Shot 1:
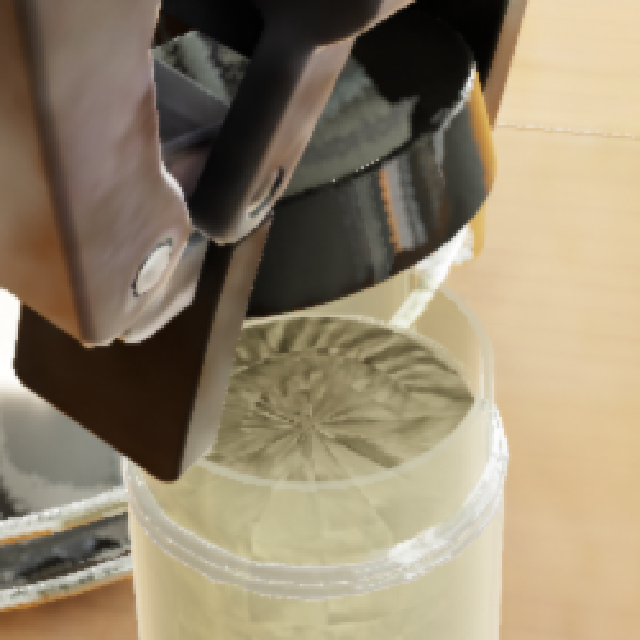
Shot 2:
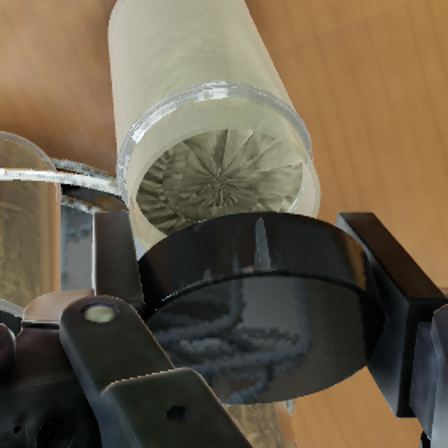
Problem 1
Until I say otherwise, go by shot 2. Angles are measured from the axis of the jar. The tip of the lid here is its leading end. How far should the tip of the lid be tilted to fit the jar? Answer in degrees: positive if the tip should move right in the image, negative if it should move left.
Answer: -4°

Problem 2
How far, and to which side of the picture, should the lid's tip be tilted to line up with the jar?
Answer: 4° to the left

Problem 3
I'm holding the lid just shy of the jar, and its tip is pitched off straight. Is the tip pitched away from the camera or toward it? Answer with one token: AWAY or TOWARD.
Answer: TOWARD

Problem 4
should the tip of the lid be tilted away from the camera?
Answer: yes

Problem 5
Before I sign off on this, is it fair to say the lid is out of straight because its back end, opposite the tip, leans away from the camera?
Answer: Yes

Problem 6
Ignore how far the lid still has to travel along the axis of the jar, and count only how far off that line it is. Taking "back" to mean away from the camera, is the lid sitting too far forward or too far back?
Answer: too far back

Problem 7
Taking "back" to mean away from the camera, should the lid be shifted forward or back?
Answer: forward
